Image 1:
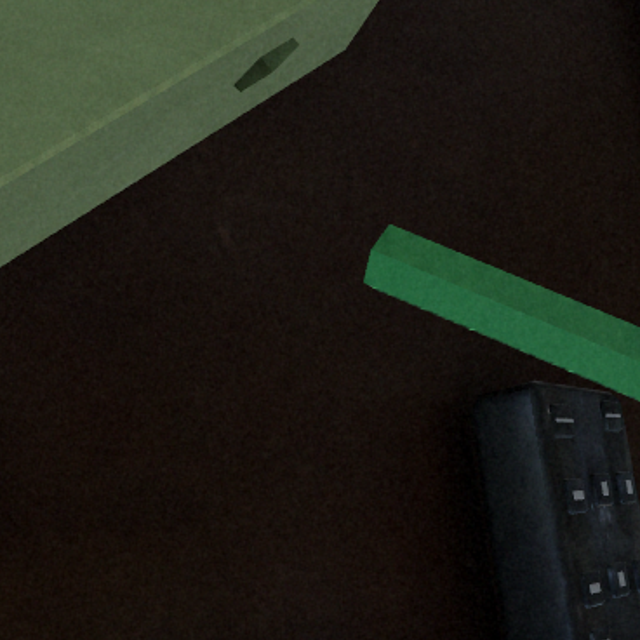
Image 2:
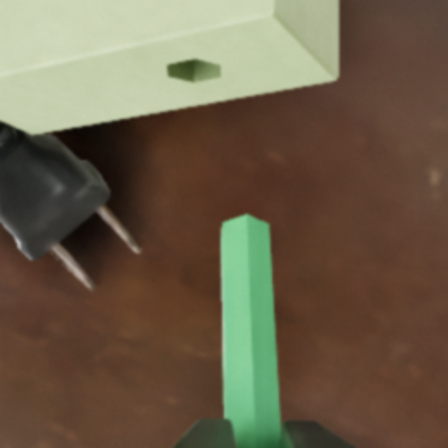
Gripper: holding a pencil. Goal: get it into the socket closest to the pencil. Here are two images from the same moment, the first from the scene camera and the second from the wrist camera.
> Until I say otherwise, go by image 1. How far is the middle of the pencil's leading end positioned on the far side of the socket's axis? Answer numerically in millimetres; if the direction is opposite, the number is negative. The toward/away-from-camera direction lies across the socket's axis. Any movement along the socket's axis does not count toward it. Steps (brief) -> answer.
Image 1: leading end at (380, 256), socket at (266, 64)
Image 2: leading end at (244, 231), socket at (194, 71)
Let g be the gap along the axis, d the offset away from image 1's camera, and s the offset to the right in image 1
s ≈ -3.7 mm
In image 1 it looks 22.7 mm out along the axis: 0.98 g + 0.21 d = 22.7
In image 2 it looks 7.8 mm across the axis (right is positive): 0.85 d + 0.53 s = 7.8
Solving: g = 20.7 mm, d = 11.5 mm
Final answer: +11.5
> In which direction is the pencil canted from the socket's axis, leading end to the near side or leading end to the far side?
far side
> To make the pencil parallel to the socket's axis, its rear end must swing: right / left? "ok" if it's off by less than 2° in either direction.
left
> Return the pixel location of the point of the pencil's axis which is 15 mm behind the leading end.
(507, 309)
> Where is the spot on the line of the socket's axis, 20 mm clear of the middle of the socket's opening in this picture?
(398, 221)
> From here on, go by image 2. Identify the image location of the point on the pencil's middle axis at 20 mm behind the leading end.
(248, 340)
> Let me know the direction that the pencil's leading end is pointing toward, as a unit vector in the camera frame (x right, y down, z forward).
[0.02, -0.83, 0.55]
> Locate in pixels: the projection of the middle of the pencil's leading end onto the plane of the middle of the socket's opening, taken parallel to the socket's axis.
(245, 95)
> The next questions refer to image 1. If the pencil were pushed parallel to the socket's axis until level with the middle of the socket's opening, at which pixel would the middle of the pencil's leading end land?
(253, 105)
